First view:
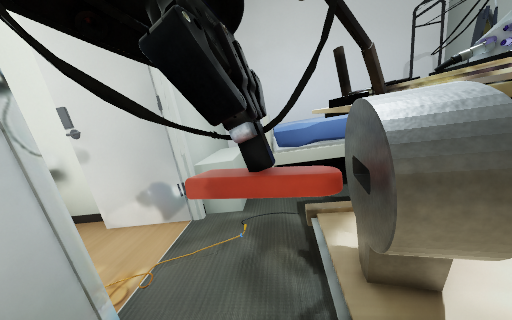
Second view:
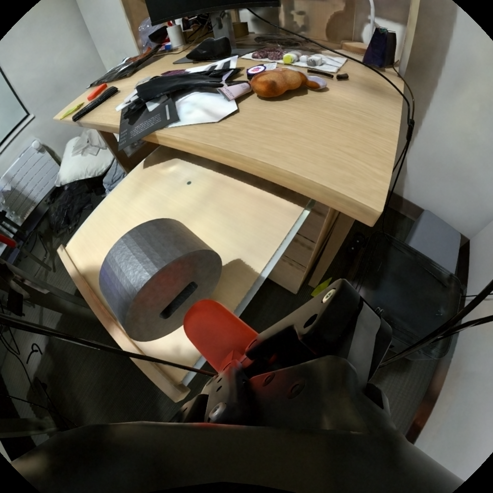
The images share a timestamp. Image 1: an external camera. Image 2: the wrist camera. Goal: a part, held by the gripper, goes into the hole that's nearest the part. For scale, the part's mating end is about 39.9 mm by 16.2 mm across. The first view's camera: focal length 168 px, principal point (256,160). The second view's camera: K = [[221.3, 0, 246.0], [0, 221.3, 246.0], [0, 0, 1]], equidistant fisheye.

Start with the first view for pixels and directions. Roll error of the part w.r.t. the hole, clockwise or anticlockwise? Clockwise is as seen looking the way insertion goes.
anticlockwise
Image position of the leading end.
(341,178)
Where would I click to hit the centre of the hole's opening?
(360,172)
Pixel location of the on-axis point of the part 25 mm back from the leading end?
(305,179)
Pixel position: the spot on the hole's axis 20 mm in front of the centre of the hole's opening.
(329,174)
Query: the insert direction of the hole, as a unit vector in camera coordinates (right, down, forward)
[0.95, -0.09, -0.30]
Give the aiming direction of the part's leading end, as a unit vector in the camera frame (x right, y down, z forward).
[0.95, -0.07, -0.30]
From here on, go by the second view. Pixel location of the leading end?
(192,308)
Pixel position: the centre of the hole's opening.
(178,300)
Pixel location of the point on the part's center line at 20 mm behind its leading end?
(209,325)
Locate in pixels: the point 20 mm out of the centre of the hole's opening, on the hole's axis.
(194,317)
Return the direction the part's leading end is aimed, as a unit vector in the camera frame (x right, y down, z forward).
[-0.73, -0.56, 0.40]
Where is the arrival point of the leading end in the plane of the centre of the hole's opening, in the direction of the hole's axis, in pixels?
(182,298)
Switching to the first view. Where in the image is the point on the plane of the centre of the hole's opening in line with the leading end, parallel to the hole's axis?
(361,177)
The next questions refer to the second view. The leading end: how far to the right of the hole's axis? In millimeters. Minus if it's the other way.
3.9
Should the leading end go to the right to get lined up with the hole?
no
